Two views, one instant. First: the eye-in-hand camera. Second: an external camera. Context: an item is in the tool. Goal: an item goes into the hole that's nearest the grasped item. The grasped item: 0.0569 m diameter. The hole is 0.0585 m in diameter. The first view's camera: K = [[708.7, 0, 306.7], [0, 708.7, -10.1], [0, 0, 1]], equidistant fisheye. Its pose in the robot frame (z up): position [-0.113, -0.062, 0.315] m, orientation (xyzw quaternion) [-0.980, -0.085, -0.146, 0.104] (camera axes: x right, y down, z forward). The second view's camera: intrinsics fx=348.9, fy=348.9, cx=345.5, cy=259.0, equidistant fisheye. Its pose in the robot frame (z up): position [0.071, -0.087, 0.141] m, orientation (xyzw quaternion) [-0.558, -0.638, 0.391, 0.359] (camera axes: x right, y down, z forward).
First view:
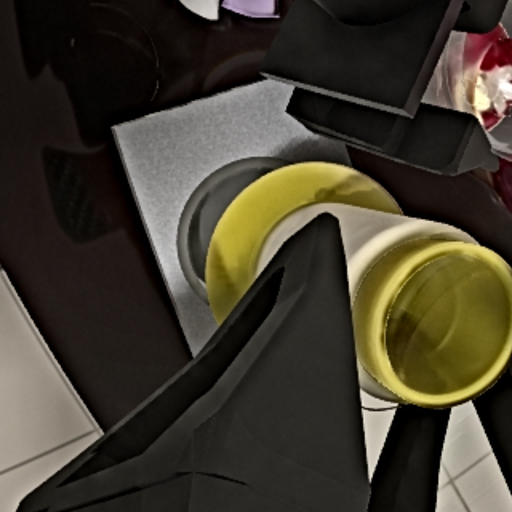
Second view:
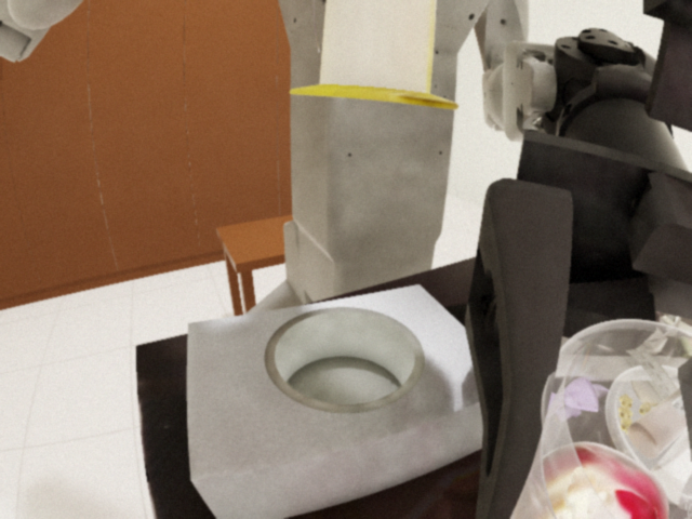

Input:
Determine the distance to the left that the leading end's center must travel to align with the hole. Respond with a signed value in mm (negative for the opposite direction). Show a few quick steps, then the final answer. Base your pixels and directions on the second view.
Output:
Leading end at (374, 99), hole at (344, 351)
Gap along the axis ≈ 97.8 mm
Pushed straight in, it lands at (362, 335)
Its miss has a component of 17.0 px to the right
Scale that way ≈ 2.33 px/mm
Offset = 17.0 / 2.33 = 7.3 mm
Answer: 7.3
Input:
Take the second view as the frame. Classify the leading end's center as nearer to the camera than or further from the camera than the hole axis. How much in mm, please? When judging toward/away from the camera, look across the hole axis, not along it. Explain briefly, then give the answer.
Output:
The second view: leading end at (374, 99), hole at (344, 351)
The first view: leading end at (314, 270), hole at (261, 240)
Let g be the gap along the axis, d the offset away from the second view's camera, and s the offset to the right in the second view
s ≈ 7.3 mm
In the second view it looks 81.0 mm out along the axis: 0.75 g + 0.66 d - 0.02 s = 81.0
In the first view it looks 15.6 mm out along the axis: 0.29 g - 0.83 d - 0.48 s = 15.6
Solving: g = 98.2 mm, d = 11.3 mm
Answer: Further, 11.3 mm
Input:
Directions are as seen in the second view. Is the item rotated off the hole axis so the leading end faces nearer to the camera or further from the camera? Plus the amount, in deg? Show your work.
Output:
Leading end at (374, 99)
30 mm back along its center line: (381, 15)
If it were straight, that would be at (376, 15)
The difference has a component of 0.5 px nearer to the camera
At about 0.69 px/mm, that's 0.5 / 0.69 = 0.7 mm
Its back end leans asin(0.7 / 30) = 1° that way, so its leading end points further from the camera
Answer: Further, 1°
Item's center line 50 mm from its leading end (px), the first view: (402, 305)
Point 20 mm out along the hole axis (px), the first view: (275, 249)
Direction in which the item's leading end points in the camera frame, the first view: [-0.33, 0.23, 0.92]
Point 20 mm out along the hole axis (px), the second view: (345, 312)
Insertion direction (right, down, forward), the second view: [-0.02, 0.90, 0.44]
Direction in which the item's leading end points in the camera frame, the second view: [-0.07, 0.89, 0.46]
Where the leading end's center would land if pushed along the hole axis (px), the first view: (235, 221)
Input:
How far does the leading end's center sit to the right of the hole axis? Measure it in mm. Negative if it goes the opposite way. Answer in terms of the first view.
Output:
-10.6
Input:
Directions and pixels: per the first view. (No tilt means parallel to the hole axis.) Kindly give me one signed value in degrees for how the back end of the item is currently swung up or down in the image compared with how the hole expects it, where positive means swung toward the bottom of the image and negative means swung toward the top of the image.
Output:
-3°
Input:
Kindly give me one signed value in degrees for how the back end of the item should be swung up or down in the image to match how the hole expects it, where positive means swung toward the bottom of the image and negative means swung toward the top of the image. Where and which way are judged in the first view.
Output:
+3°
